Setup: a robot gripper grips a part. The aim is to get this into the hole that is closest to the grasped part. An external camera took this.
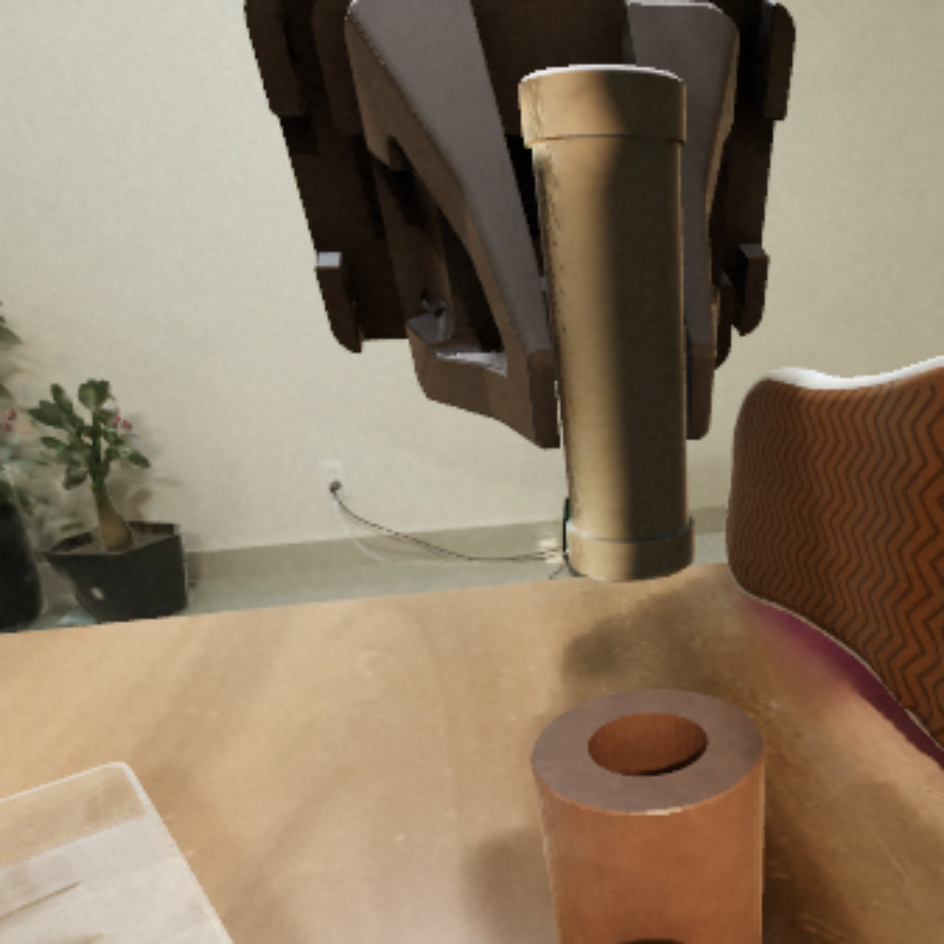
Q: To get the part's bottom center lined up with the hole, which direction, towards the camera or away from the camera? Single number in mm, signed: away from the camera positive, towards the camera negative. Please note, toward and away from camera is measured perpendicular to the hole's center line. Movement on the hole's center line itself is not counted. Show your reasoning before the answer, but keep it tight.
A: Bottom at (632, 561), hole at (647, 742)
Gap along the axis ≈ 33.6 mm
Pushed straight in, it lands at (645, 738)
Its miss has a component of 4.7 px away from the camera
Scale that way ≈ 2.88 px/mm
Offset = 4.7 / 2.88 = 1.6 mm
Answer: -1.6
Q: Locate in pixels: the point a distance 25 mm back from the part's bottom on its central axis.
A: (622, 398)
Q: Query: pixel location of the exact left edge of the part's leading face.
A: (569, 565)
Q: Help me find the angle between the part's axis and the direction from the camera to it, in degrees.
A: 71
